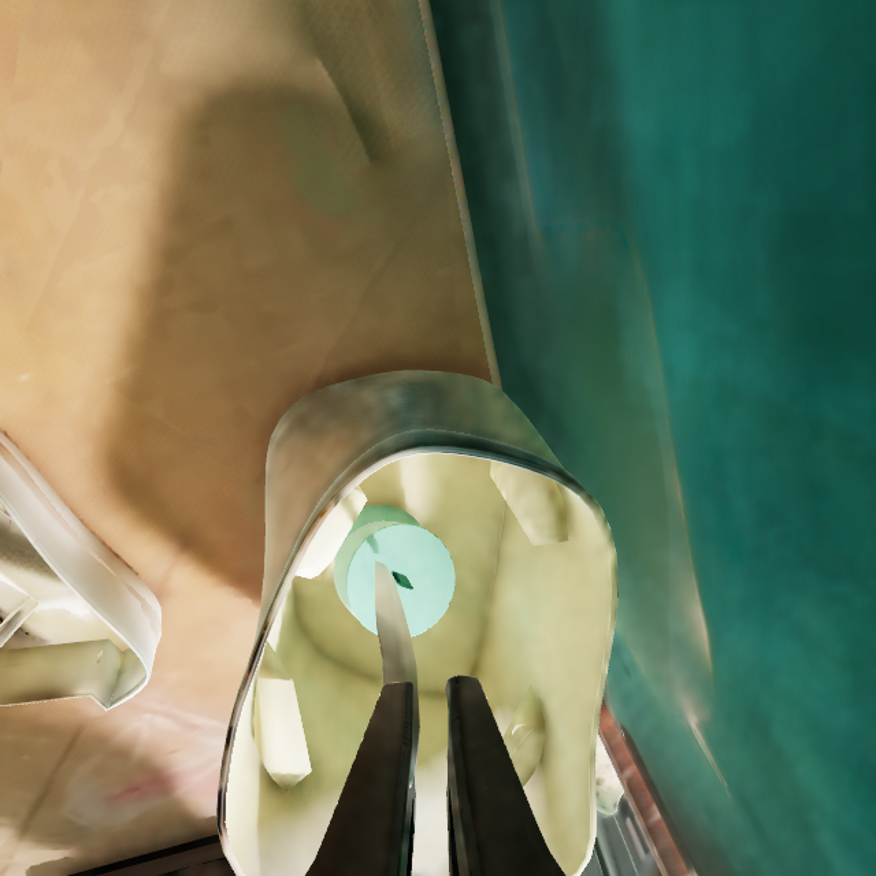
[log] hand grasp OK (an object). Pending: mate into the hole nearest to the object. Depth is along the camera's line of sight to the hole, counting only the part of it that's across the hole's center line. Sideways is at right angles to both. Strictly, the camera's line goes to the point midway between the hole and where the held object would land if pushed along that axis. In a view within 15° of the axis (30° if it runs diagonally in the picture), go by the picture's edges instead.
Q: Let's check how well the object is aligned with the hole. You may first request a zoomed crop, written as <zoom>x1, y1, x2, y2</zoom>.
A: <zoom>300, 490, 440, 630</zoom>
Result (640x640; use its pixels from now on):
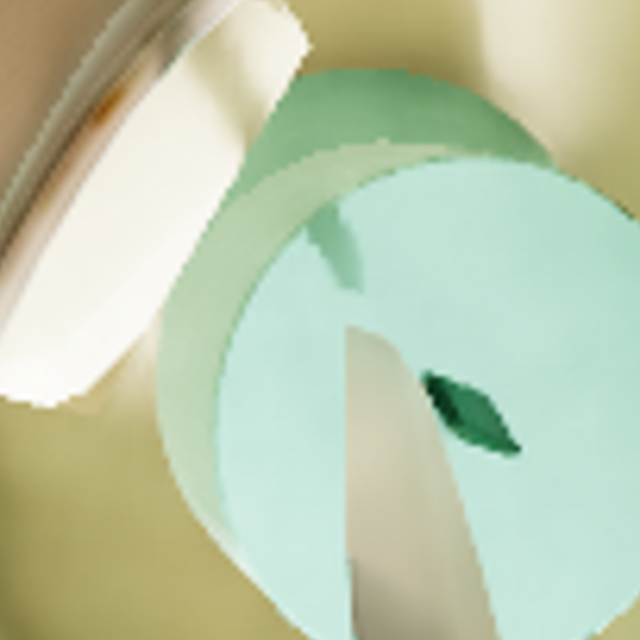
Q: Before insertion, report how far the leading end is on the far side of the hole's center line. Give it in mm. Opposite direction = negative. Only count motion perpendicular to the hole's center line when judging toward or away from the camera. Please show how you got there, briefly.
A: Leading end at (382, 349), hole at (470, 415)
Gap along the axis ≈ 3.4 mm
Pushed straight in, it lands at (374, 344)
Its miss has a component of 118.0 px nearer to the camera
Scale that way ≈ 10.99 px/mm
Offset = 118.0 / 10.99 = 10.7 mm
=> -10.7
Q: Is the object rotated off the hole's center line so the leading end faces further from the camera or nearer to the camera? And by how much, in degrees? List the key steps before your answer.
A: Leading end at (382, 349)
50 mm back along its center line: (398, 469)
If it were straight, that would be at (547, 429)
The difference has a component of 111.2 px nearer to the camera
At about 14.15 px/mm, that's 111.2 / 14.15 = 7.9 mm
Its tail end leans asin(7.9 / 50) = 9° that way, so its leading end points further from the camera
=> Further, 9 degrees
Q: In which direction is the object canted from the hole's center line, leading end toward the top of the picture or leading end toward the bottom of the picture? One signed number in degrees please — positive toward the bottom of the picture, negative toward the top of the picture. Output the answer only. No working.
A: -8
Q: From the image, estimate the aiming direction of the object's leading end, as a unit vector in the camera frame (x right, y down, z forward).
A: [-0.12, 0.06, 0.99]
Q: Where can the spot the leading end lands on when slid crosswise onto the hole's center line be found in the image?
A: (480, 421)
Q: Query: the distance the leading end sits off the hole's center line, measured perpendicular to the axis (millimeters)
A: 10.9 mm
